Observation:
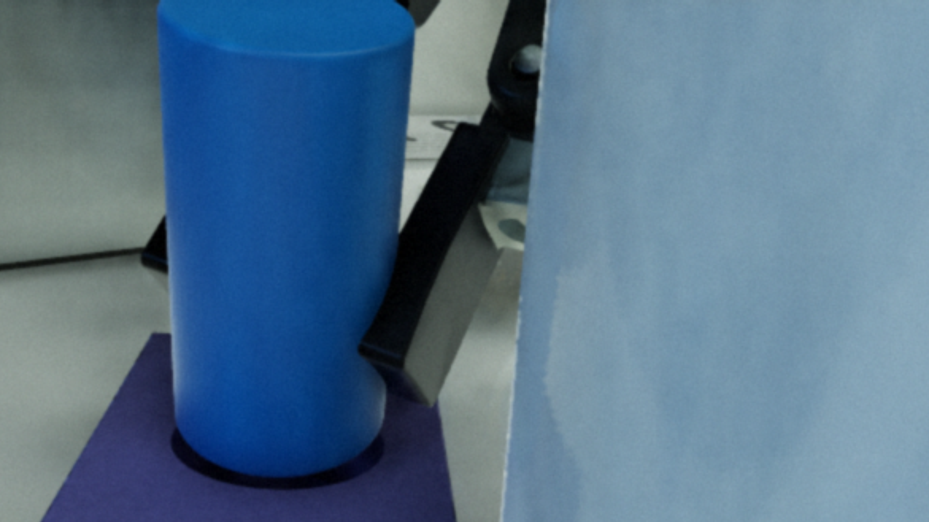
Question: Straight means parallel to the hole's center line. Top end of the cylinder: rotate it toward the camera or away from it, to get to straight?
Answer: Away
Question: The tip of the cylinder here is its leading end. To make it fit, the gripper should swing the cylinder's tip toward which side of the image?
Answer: Left
